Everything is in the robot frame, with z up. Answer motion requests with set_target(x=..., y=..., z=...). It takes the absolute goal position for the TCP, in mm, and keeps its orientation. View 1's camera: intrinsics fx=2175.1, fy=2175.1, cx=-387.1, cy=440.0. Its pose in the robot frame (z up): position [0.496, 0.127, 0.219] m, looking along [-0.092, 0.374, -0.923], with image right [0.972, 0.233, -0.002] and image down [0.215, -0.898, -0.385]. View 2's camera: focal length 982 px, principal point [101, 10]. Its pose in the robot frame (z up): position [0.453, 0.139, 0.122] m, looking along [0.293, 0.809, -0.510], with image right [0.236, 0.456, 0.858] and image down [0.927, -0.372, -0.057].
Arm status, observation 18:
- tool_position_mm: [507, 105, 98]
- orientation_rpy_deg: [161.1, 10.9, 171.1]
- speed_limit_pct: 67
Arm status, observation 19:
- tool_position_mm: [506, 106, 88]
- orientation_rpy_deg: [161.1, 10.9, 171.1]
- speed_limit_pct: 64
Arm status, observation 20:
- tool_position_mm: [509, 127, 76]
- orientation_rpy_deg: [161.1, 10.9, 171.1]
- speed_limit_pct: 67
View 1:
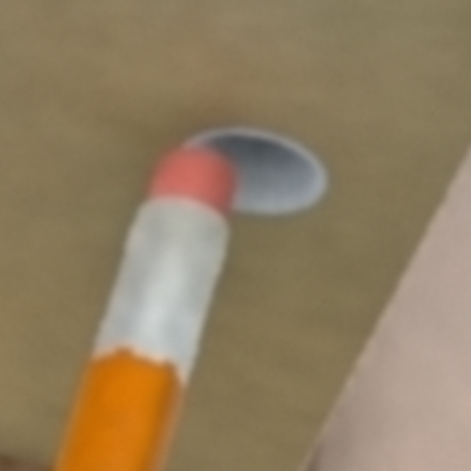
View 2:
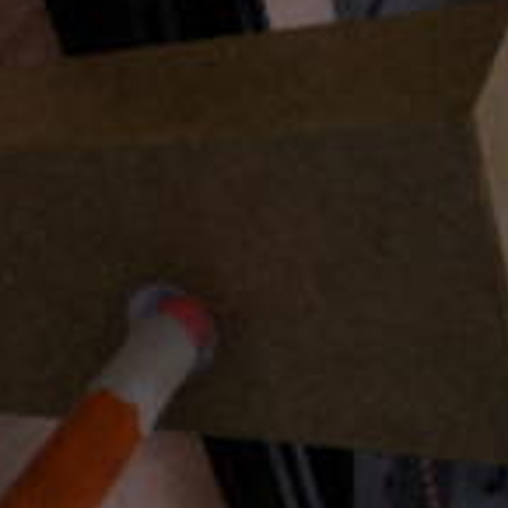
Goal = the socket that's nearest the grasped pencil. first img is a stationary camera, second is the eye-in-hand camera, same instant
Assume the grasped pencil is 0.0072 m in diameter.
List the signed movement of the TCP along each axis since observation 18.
[2, 22, -22]
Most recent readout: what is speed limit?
67%
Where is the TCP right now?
[509, 127, 76]
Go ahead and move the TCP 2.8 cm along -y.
set_target(x=509, y=99, z=76)
